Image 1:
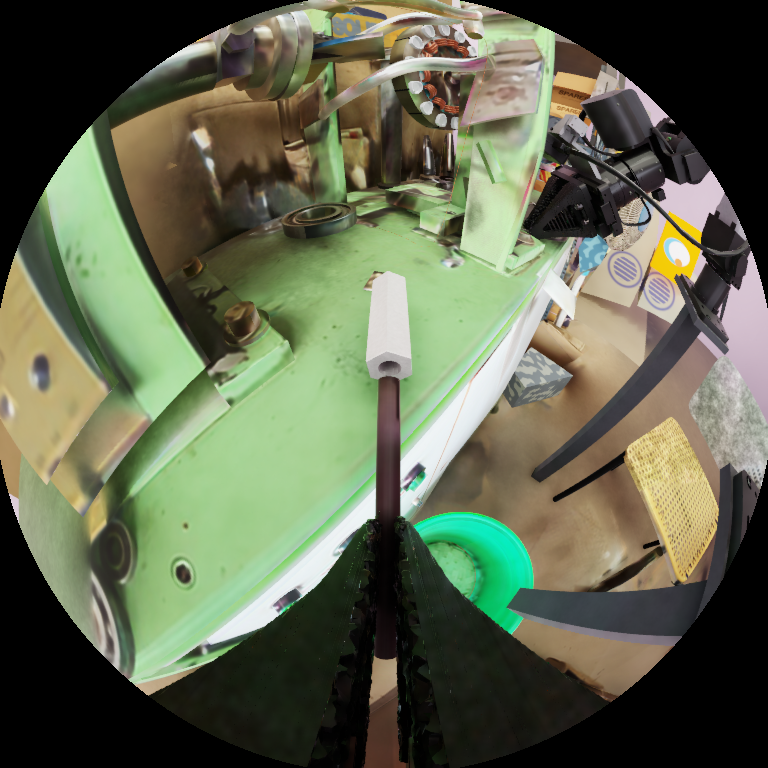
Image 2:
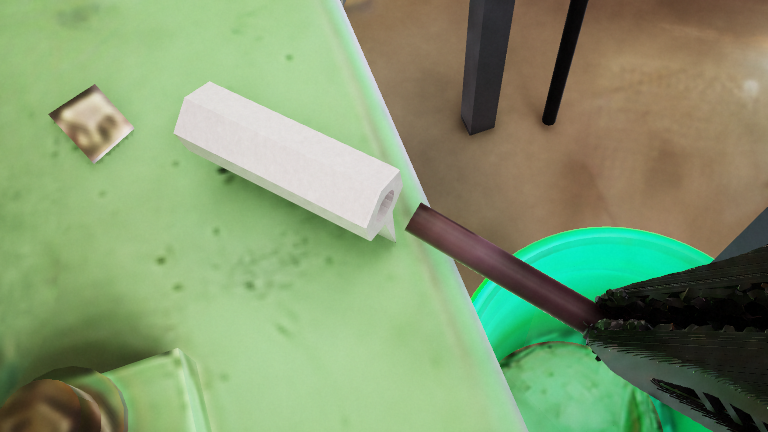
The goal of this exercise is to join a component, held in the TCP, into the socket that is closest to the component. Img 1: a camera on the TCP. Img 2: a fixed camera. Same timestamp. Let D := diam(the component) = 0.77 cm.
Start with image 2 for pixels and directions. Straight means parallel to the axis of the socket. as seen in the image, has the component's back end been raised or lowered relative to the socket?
it's been lowered.
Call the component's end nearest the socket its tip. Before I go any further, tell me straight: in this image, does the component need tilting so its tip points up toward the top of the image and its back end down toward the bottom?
No
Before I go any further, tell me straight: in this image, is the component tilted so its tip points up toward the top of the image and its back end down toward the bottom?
Yes
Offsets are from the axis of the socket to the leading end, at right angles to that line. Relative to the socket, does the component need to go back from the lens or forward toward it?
Back from the lens, 2 mm.
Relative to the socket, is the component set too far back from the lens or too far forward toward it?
Too far forward toward the lens, 2 mm.
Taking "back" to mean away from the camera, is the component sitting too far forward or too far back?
too far forward
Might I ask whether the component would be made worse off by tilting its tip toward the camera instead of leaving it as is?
Yes
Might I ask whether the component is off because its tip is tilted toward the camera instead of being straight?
Yes
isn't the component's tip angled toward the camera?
yes
